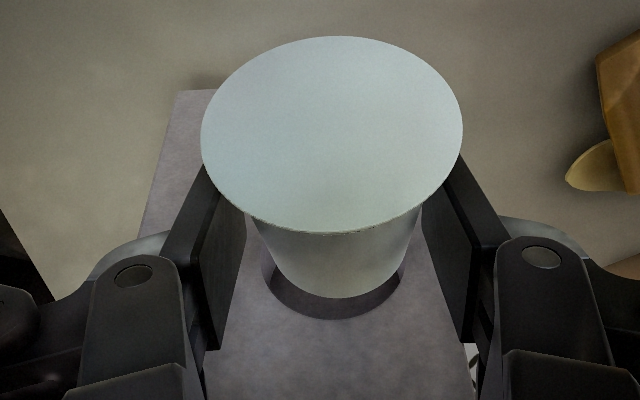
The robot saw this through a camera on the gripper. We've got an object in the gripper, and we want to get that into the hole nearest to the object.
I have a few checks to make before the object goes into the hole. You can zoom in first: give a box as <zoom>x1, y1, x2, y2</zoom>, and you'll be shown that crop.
<zoom>140, 50, 490, 400</zoom>
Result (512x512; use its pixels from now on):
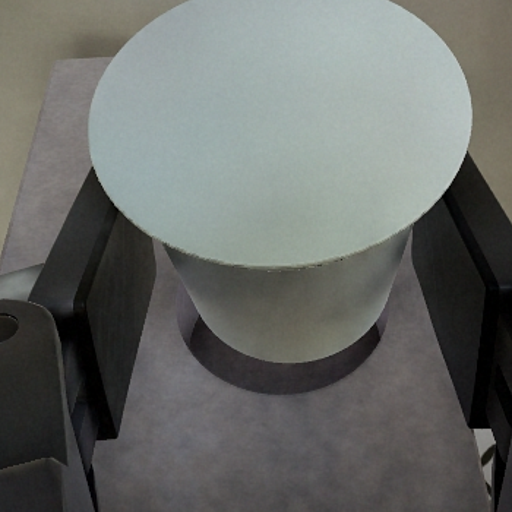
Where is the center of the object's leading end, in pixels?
(290, 268)
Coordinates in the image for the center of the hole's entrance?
(281, 295)
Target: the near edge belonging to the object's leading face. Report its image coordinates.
(295, 364)
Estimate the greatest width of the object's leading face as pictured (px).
202
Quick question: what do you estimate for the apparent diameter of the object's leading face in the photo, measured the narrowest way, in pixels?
176
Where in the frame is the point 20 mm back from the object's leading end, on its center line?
(284, 207)
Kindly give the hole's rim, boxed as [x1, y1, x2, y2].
[175, 214, 389, 394]
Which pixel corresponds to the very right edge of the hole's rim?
(388, 290)
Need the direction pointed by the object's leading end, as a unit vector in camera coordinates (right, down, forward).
[0.07, 0.56, 0.83]
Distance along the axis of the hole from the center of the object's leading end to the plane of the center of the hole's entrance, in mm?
8.7 mm
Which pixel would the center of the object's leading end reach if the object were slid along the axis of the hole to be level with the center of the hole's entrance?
(291, 294)
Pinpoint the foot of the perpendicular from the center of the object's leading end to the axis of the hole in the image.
(280, 269)
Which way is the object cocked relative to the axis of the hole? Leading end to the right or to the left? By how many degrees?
1° right
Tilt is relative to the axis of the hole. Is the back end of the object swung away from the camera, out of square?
No
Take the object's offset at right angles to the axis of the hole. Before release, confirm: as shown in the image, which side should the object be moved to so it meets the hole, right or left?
Left
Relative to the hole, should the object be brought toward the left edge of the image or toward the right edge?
It should be brought toward the left edge.
